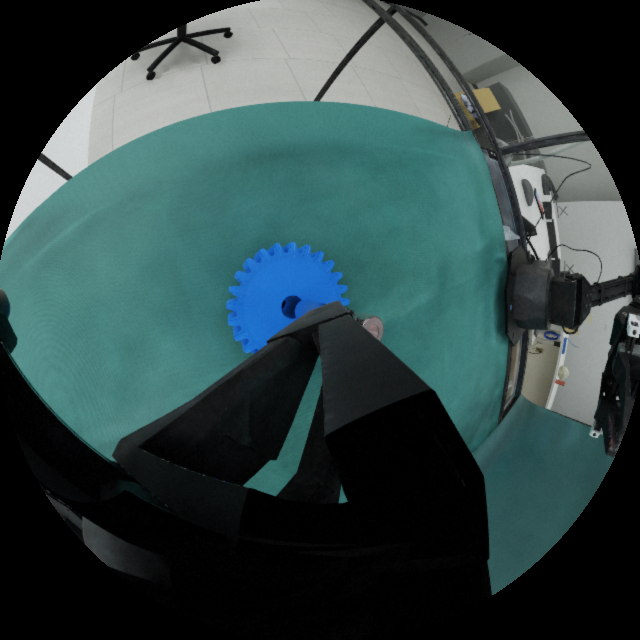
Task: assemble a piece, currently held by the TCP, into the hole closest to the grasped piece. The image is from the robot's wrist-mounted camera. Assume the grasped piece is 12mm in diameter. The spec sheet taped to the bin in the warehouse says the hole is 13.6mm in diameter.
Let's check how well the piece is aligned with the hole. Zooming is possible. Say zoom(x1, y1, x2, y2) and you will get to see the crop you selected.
zoom(250, 240, 350, 340)
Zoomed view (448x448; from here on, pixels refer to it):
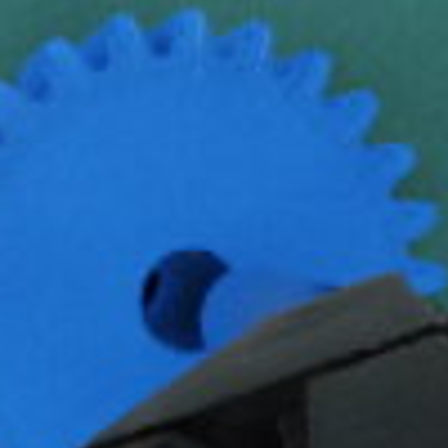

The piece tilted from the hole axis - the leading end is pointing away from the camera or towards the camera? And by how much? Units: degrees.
Unclear from this view: somewhere between 20° towards and 21° away. I'd look again from closer, or from another side.
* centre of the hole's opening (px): (192, 301)
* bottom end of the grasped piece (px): (244, 317)
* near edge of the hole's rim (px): (146, 286)
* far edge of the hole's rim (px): (236, 316)
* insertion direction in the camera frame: [-0.39, -0.15, 0.91]
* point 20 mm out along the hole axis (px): (239, 317)
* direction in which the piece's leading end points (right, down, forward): [-0.53, -0.19, 0.83]
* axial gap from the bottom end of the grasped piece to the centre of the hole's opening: 22 mm
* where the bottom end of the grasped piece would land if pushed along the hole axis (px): (192, 300)
